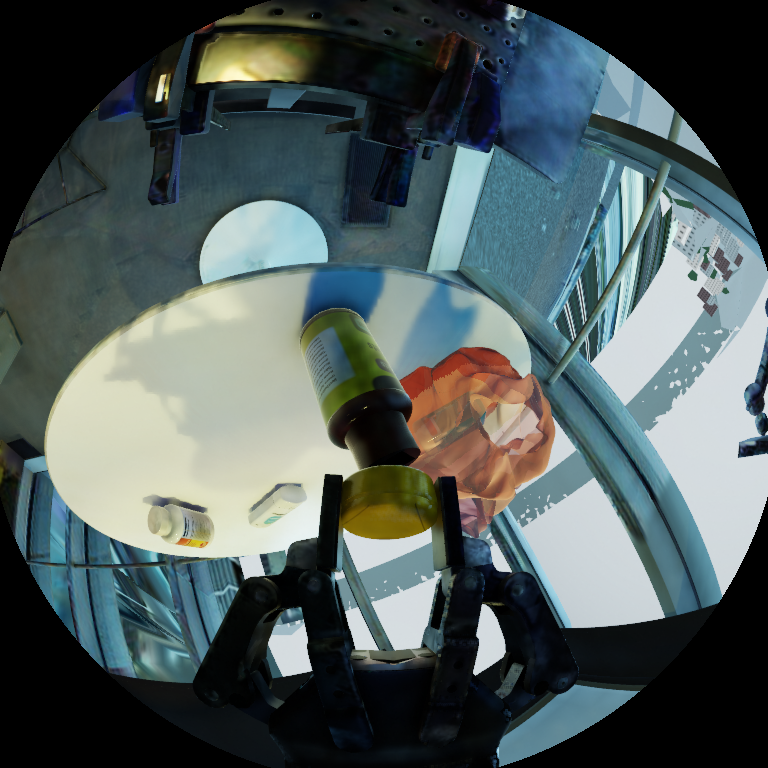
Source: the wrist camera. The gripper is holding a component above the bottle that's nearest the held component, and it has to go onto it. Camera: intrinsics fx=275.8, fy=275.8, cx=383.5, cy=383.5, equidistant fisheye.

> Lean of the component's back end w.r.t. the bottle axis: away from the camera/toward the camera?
toward
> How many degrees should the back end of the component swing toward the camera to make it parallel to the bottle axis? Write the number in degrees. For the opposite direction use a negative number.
-18
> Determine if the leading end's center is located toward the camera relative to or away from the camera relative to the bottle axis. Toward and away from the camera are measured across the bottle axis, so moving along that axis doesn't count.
toward
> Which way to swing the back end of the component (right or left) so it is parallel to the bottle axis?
right
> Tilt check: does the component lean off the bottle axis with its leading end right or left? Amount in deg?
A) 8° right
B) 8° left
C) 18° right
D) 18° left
C
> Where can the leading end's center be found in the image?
x=387, y=491
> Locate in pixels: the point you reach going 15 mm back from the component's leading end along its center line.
x=388, y=522
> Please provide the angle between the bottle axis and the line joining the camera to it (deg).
72°
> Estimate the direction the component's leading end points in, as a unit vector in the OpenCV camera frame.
[-0.03, -0.62, 0.79]
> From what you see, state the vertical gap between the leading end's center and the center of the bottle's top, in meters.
0.0153 m
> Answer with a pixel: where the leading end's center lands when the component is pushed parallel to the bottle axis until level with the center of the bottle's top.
x=374, y=461
